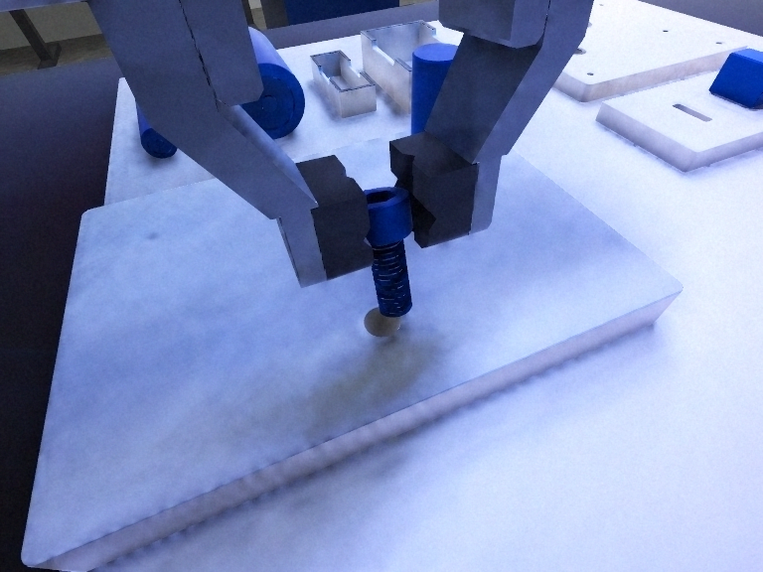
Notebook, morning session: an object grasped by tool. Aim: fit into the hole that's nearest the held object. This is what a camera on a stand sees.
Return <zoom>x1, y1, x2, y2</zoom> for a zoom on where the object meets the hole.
<zoom>280, 200, 450, 370</zoom>
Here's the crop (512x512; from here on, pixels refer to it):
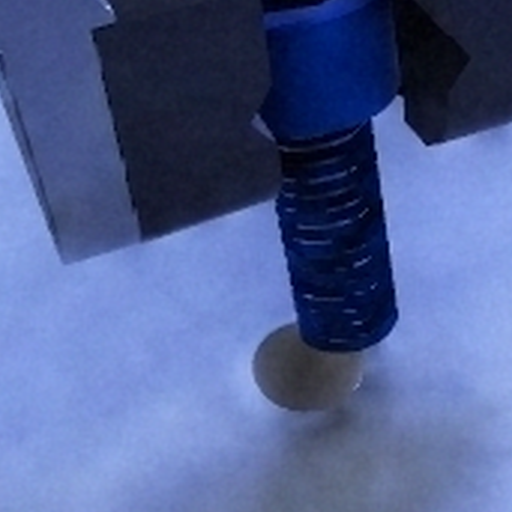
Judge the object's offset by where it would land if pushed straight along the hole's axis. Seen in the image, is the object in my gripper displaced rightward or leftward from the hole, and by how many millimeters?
Rightward, 3.5 mm
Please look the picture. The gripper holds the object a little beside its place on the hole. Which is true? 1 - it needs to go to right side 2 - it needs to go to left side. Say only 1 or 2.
2
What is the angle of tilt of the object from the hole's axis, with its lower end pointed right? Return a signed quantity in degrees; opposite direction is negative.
6
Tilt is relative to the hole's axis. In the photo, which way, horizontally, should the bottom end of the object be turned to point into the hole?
Left
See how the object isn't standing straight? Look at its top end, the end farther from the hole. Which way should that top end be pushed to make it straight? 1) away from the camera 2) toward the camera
2
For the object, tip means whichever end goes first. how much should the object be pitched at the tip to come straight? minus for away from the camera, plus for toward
-17°
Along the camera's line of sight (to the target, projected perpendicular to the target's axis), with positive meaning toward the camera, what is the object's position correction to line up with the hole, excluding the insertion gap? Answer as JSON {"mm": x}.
{"mm": 1.1}
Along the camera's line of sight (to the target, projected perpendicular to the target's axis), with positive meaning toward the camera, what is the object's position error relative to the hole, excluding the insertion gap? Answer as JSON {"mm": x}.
{"mm": -1.1}
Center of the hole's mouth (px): [307, 364]
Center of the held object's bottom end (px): [349, 325]
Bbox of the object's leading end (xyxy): [299, 296, 399, 357]
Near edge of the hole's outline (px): [309, 410]
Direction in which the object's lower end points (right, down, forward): [0.15, 0.83, 0.53]
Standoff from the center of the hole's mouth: 3.5 mm
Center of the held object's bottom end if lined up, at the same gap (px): [306, 338]
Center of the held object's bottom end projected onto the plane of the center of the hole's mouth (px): [349, 351]
